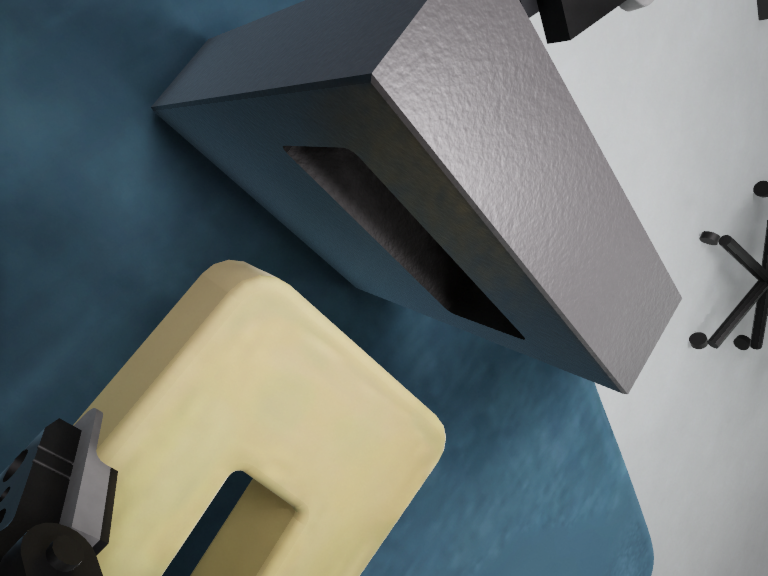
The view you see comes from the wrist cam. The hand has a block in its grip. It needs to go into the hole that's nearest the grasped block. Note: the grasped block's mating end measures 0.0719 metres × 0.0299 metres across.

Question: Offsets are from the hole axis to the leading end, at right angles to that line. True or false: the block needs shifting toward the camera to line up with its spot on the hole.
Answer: True

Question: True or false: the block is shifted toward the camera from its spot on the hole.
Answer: False

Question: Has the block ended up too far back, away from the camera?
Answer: Yes

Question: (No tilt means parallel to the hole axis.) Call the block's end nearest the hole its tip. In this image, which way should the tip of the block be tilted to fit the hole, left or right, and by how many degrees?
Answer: Left, 4 degrees

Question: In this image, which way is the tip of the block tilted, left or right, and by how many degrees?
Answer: Right, 4 degrees
